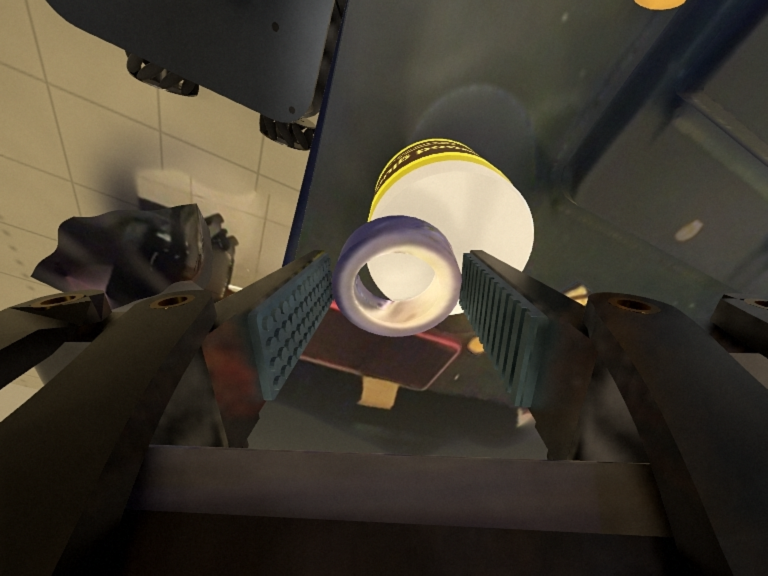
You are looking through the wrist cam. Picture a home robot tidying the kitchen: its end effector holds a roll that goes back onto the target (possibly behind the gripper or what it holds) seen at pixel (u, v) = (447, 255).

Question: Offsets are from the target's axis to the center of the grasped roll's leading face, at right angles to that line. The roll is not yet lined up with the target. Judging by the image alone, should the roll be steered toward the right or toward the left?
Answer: Toward the right
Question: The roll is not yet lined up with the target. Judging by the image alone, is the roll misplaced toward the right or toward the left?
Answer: Toward the left
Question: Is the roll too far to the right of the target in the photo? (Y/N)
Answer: N
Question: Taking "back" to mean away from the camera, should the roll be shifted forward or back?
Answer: forward
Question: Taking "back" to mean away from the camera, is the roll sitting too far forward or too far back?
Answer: too far back
